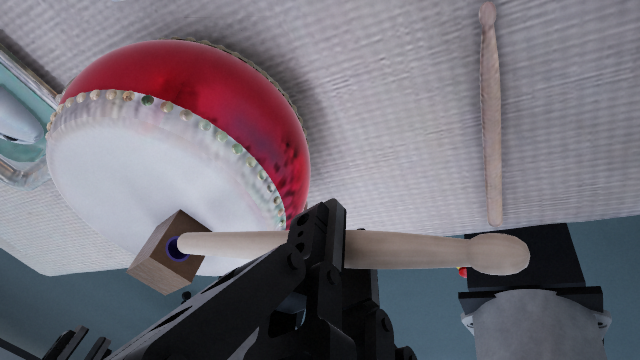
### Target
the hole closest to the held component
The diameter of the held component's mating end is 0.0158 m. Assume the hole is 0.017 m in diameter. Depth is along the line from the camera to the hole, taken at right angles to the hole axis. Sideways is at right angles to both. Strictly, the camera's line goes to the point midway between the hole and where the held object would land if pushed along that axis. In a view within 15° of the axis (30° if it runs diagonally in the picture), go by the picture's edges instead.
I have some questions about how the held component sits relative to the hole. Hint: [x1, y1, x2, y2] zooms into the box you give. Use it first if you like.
[130, 190, 230, 290]
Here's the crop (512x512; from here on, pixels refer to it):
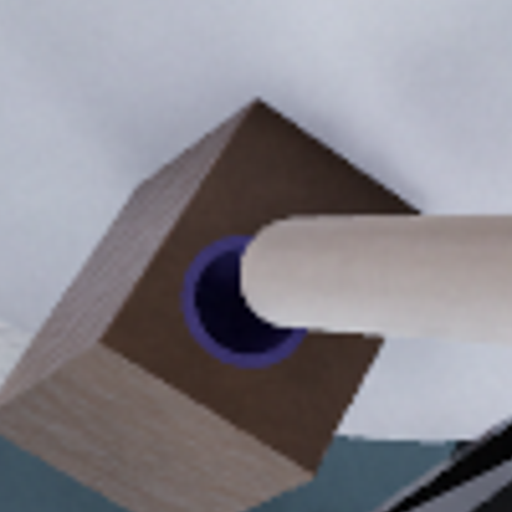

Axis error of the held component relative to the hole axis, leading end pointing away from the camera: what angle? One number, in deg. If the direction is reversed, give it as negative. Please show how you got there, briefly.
Leading end at [288, 271]
50 mm back along its center line: [435, 277]
If it were straight, that would be at [469, 161]
The difference has a component of 78.0 px nearer to the camera
At about 6.49 px/mm, that's 78.0 / 6.49 = 12.0 mm
Its back end leans asin(12.0 / 50) = 14° that way, so its leading end points further from the camera
Answer: 14

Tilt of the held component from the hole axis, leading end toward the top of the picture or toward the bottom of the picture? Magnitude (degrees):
Up, 12 degrees

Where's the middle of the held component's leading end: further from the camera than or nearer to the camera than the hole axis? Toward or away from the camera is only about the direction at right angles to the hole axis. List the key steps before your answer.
Leading end at [288, 271], hole at [248, 300]
Gap along the axis ≈ 18.1 mm
Pushed straight in, it lands at [232, 306]
Its miss has a component of 16.2 px nearer to the camera
Scale that way ≈ 6.08 px/mm
Offset = 16.2 / 6.08 = 2.7 mm
Answer: Nearer
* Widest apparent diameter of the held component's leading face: 107 px
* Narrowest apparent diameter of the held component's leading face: 99 px
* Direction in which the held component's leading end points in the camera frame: [-0.65, 0.11, 0.75]
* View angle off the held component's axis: 21 degrees
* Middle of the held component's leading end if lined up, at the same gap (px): [304, 266]
